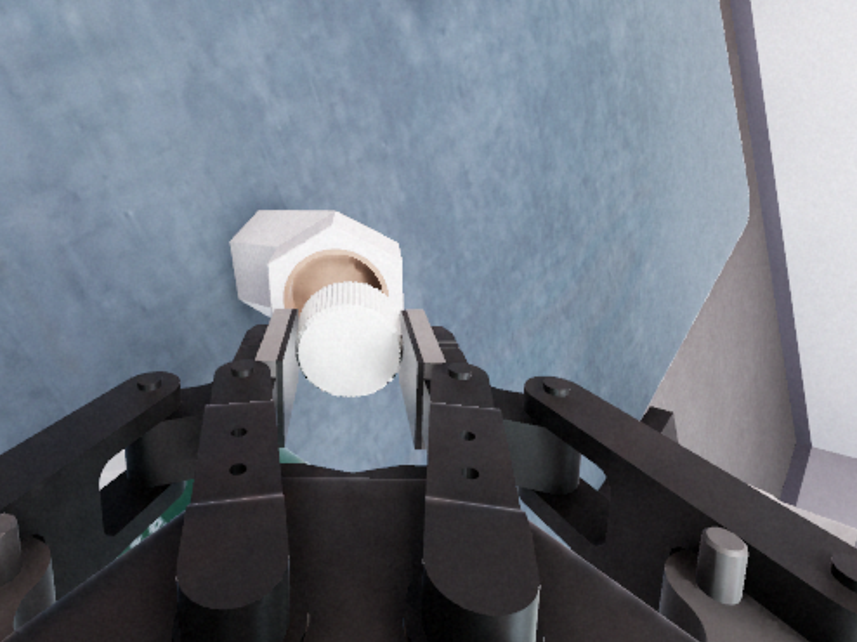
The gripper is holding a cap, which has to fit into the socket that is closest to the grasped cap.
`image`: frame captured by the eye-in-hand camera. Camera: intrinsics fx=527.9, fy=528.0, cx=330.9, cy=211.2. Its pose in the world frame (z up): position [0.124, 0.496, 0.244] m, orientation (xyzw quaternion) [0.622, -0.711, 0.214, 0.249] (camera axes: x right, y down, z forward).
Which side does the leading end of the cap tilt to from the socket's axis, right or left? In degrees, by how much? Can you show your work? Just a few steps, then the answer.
Leading end at (349, 327)
10 mm back along its center line: (349, 346)
If it were straight, that would be at (348, 342)
The difference has a component of 1.1 px right
At about 3.52 px/mm, that's 1.1 / 3.52 = 0.3 mm
Its tail end leans asin(0.3 / 10) = 2° that way, so its leading end points left
=> 2° left
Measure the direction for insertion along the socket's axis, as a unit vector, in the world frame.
[0.12, -0.68, -0.73]
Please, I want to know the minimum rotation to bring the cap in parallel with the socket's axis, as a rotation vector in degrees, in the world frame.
[0, 5, -5]
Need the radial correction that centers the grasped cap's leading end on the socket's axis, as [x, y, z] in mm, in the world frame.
[0.0, 4.0, -3.7]
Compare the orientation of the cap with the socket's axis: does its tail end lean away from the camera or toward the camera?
Away
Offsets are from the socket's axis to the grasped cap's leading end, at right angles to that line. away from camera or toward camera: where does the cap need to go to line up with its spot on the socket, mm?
away from camera, 1.1 mm
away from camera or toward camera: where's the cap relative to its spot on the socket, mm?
toward camera, 1.1 mm
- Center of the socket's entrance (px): (335, 299)
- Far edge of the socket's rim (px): (331, 343)
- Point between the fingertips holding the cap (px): (349, 348)
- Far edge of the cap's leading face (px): (344, 370)
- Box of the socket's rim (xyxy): [289, 254, 383, 343]
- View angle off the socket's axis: 22°
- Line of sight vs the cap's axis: 32°
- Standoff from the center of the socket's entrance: 23.4 mm
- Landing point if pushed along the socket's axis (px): (351, 298)
